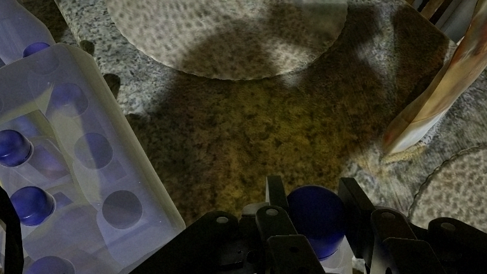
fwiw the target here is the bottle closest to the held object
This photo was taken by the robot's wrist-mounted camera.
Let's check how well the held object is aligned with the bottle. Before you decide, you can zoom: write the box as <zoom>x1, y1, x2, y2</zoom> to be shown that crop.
<zoom>230, 124, 380, 274</zoom>
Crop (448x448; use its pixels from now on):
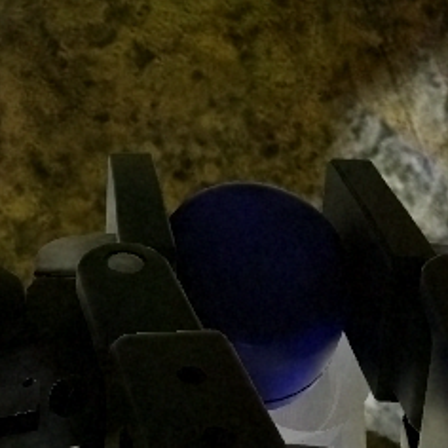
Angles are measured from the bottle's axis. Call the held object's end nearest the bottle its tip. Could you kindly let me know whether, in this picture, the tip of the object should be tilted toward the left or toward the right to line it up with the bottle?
The tip should be tilted toward the left.
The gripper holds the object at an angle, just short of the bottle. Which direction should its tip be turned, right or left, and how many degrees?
Left, 6 degrees
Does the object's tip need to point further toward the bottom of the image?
No
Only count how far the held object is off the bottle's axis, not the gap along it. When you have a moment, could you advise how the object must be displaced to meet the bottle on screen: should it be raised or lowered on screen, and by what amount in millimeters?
Lowered, 4 mm
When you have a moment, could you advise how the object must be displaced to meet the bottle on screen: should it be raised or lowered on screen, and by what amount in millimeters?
Lowered, 4 mm
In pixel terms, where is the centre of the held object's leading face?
[237, 318]
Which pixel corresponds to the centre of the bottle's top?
[299, 348]
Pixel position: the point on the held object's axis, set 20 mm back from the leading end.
[256, 258]
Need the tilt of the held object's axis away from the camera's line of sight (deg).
27°
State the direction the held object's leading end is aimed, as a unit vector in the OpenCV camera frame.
[0.01, 0.67, 0.75]
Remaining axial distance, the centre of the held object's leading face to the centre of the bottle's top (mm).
5 mm
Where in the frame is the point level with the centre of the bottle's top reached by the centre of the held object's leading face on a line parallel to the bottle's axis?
[229, 325]
